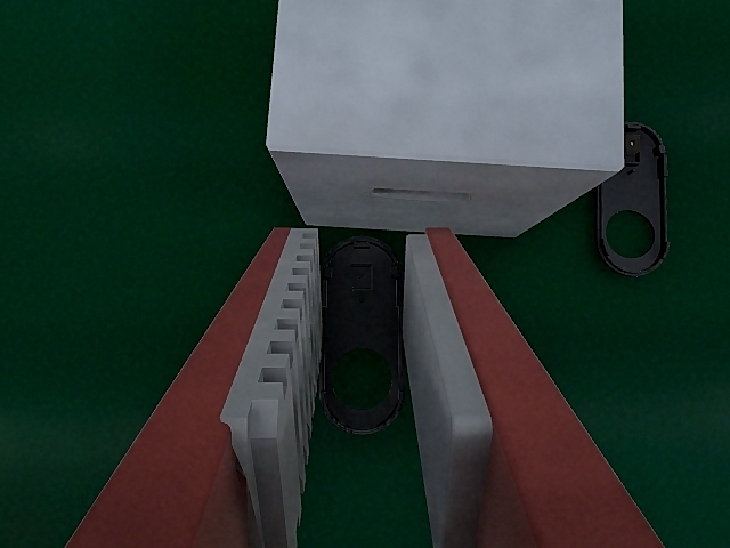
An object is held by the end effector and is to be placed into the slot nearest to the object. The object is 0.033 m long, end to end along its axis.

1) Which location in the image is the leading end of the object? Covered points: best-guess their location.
(361, 235)

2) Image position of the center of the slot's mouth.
(420, 195)

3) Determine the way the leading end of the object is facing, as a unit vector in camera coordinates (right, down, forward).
[0.00, -0.99, 0.10]

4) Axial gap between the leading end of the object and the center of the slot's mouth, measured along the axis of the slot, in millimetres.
5.2 mm

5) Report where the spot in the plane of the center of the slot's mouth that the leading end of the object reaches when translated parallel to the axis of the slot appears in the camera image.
(363, 205)

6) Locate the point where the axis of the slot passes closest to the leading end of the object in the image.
(419, 228)

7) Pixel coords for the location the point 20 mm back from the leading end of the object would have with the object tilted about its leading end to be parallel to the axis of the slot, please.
(353, 355)

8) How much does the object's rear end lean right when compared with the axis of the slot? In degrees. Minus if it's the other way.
4

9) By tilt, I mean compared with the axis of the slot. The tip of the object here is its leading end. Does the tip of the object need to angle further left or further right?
Further right

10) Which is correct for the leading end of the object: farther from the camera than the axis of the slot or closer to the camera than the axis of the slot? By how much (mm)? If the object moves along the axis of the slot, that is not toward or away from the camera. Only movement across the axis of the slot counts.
7.2 mm farther

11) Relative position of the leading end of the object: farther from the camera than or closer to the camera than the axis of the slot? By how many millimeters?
7.2 mm farther

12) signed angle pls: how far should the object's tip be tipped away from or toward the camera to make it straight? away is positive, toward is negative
+2°

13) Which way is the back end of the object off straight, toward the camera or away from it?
Away from the camera, by 2°.
